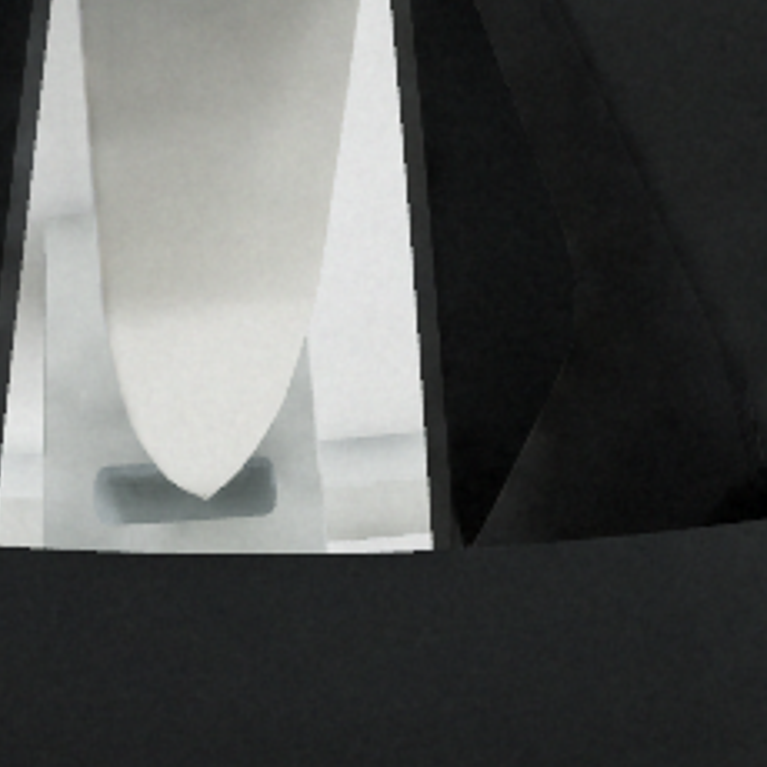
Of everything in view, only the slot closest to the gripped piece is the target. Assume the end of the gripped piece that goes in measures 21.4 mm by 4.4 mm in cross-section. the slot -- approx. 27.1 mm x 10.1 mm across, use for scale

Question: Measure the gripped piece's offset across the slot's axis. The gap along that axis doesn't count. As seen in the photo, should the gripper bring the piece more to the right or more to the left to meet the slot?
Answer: It should bring it more to the left.
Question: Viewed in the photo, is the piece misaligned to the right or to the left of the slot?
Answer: Right
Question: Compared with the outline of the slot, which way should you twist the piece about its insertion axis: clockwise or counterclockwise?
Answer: Twist it clockwise.
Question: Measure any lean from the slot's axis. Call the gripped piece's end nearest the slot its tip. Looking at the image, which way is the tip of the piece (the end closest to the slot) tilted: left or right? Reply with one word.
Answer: left
